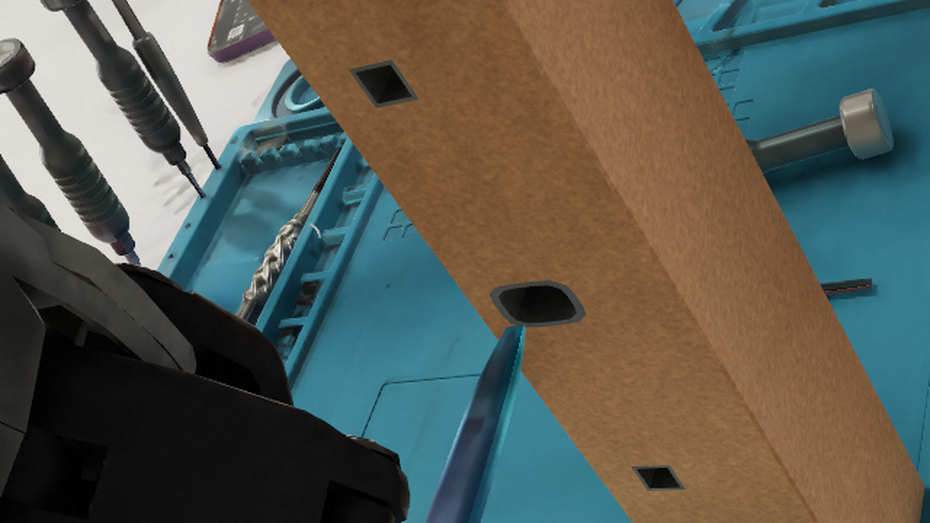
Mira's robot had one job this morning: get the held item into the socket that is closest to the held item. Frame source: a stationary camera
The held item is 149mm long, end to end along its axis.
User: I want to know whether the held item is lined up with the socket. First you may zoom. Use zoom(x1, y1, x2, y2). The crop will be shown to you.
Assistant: zoom(370, 220, 650, 500)
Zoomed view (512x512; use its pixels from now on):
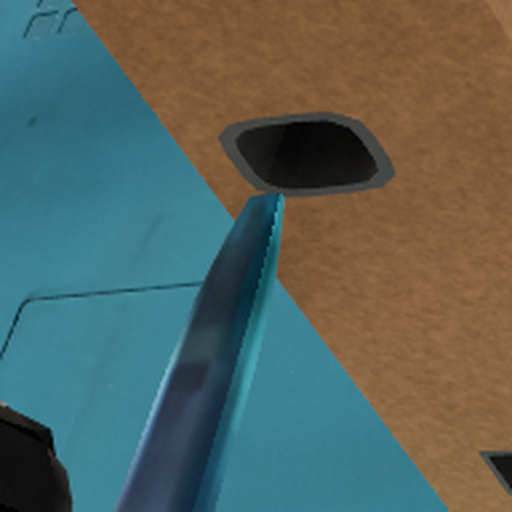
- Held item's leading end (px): (266, 198)
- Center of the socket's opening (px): (306, 155)
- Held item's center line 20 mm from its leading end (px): (205, 385)
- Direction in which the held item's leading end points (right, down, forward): [0.28, -0.76, 0.58]
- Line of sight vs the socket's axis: 54 degrees
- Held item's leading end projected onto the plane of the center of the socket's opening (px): (289, 136)

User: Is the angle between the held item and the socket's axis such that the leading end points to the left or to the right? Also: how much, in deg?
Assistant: 1 degree left

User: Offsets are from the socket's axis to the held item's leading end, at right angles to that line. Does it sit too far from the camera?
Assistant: No.

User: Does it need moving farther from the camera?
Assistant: Yes.
